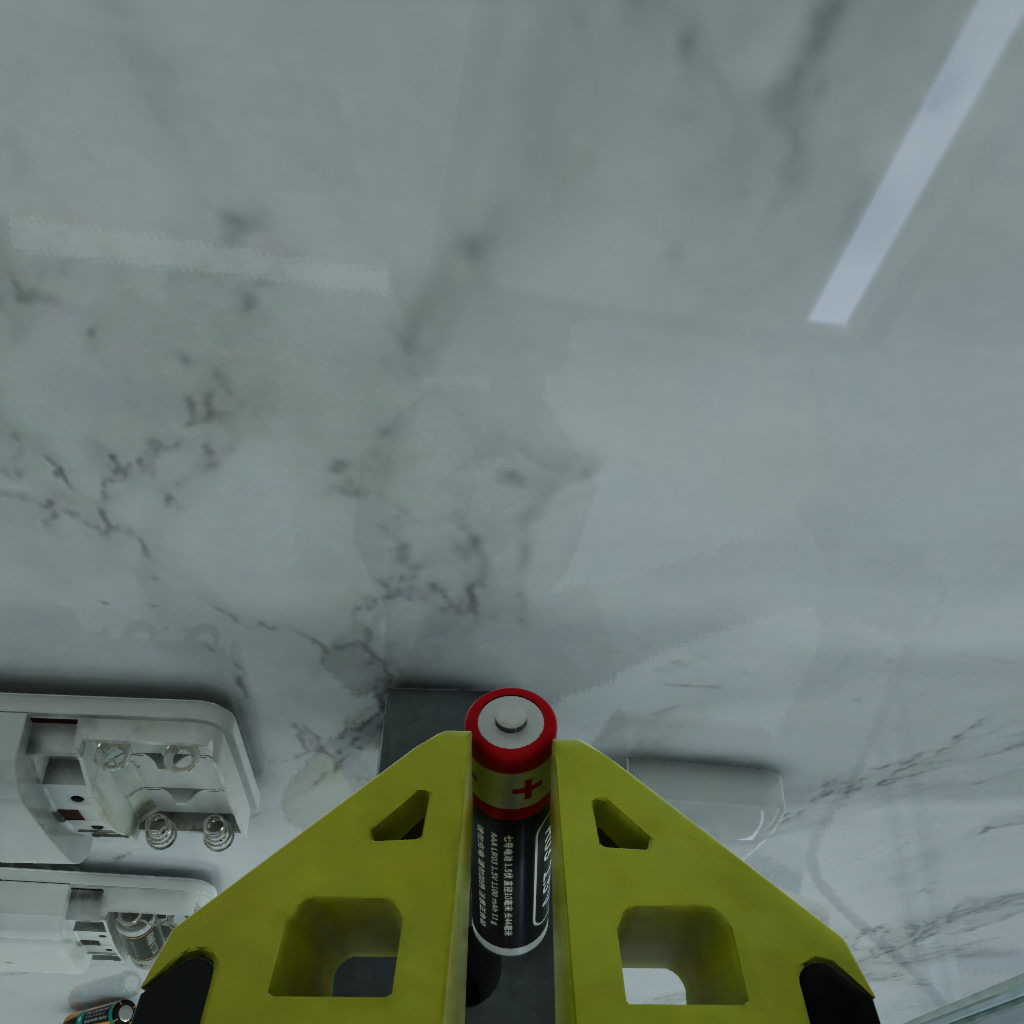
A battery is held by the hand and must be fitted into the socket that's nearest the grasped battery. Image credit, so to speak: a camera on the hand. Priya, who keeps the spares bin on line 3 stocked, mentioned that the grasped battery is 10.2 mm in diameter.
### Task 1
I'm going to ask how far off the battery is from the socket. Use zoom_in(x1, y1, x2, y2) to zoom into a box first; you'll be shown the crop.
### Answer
zoom_in(300, 634, 690, 1024)
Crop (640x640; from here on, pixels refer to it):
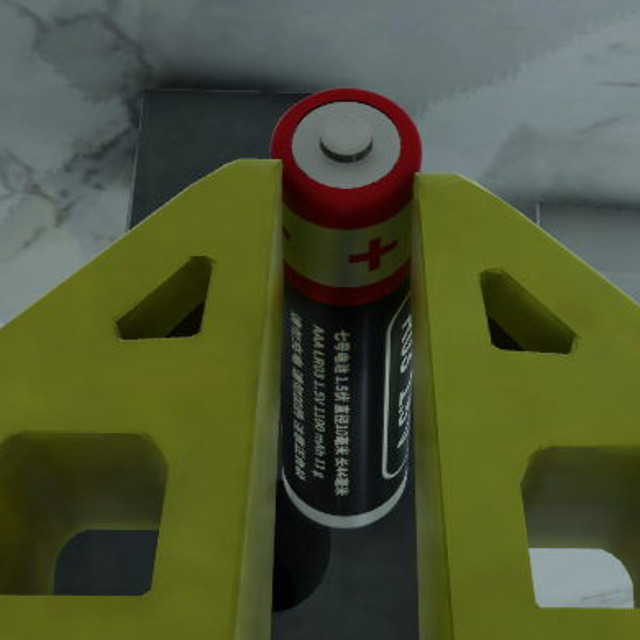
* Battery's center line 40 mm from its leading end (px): x=346, y=175
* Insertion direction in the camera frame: [-0.15, 0.54, 0.83]
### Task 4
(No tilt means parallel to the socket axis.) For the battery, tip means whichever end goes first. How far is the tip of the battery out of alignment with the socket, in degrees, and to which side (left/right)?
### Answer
8 degrees, right
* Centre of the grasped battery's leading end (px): x=344, y=474
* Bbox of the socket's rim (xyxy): [204, 478, 331, 612]
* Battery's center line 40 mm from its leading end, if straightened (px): x=436, y=321
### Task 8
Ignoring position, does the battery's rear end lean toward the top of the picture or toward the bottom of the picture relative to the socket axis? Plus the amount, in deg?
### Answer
Up, 15 degrees
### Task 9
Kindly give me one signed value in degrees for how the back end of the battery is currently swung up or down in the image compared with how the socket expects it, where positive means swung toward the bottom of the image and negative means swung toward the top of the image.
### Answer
-15°
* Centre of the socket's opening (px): x=267, y=544
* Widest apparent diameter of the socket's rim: 135 px
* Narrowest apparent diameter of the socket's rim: 126 px
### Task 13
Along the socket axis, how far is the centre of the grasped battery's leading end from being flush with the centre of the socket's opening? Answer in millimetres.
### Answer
Hard to tell when looking along the axis: about 17 to 37 mm. A side view would settle it.
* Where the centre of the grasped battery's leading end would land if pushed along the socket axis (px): x=300, y=547
